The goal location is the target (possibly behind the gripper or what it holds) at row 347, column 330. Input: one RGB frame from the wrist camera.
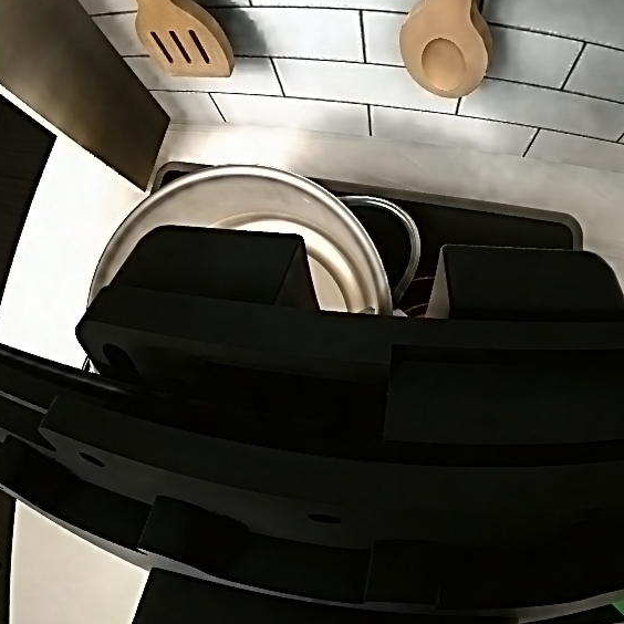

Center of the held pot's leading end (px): [259, 329]
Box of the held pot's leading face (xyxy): [165, 228, 365, 432]
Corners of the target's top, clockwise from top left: [165, 168], [573, 224], [529, 534], [95, 432]
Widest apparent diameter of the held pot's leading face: 205 px
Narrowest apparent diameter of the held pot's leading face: 199 px
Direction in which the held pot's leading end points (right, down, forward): [0.17, 0.33, 0.93]
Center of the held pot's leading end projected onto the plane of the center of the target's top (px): [279, 335]
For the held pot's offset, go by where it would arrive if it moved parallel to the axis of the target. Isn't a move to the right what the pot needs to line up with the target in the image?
Yes
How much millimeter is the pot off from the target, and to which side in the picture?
28.2 mm to the left
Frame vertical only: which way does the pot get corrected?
Toward the bottom
